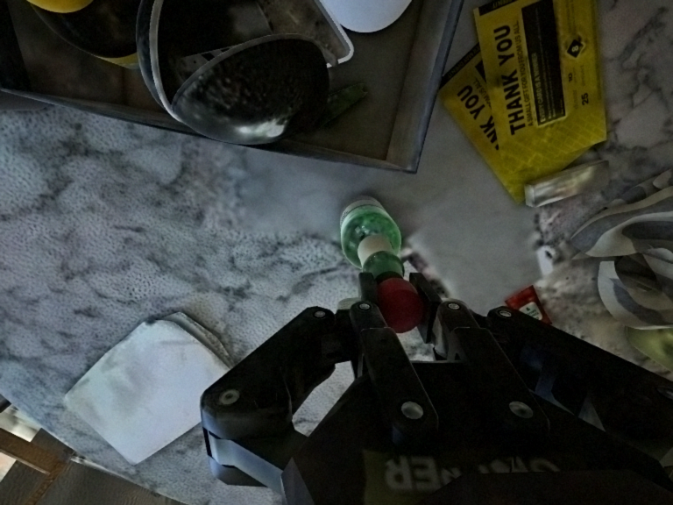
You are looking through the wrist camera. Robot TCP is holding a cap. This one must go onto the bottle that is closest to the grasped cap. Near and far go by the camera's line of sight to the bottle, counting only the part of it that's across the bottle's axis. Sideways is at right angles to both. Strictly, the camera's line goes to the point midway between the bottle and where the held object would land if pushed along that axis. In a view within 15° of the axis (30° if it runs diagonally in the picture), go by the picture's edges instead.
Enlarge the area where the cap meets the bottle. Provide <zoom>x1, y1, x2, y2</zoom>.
<zoom>330, 230, 430, 330</zoom>
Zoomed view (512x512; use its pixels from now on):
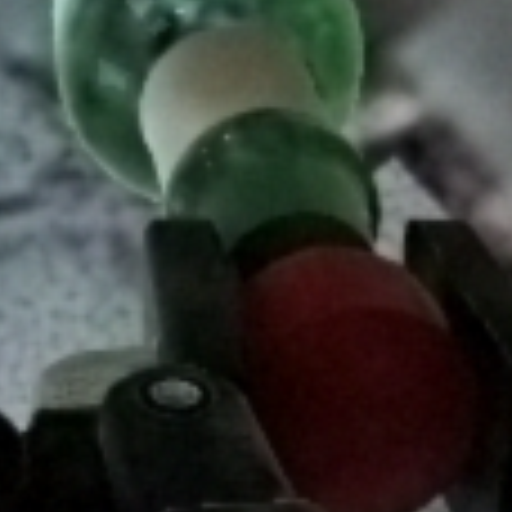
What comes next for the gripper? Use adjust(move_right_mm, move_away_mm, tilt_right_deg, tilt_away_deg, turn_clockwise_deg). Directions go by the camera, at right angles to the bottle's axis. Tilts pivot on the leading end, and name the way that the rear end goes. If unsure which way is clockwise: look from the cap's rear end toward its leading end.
adjust(-0.3, -1.8, 0, 1, 0)
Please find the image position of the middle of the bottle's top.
(299, 287)
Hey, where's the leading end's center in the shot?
(327, 350)
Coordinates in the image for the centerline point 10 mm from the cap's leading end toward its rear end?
(345, 398)
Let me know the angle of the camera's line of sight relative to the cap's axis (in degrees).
29
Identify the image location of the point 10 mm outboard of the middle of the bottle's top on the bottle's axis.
(315, 329)
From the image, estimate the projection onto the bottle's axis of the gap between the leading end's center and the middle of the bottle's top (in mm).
11.5
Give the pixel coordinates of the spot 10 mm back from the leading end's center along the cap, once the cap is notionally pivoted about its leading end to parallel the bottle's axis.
(346, 399)
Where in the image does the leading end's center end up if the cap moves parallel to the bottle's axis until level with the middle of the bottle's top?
(307, 300)
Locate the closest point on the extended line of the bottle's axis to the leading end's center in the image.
(318, 336)
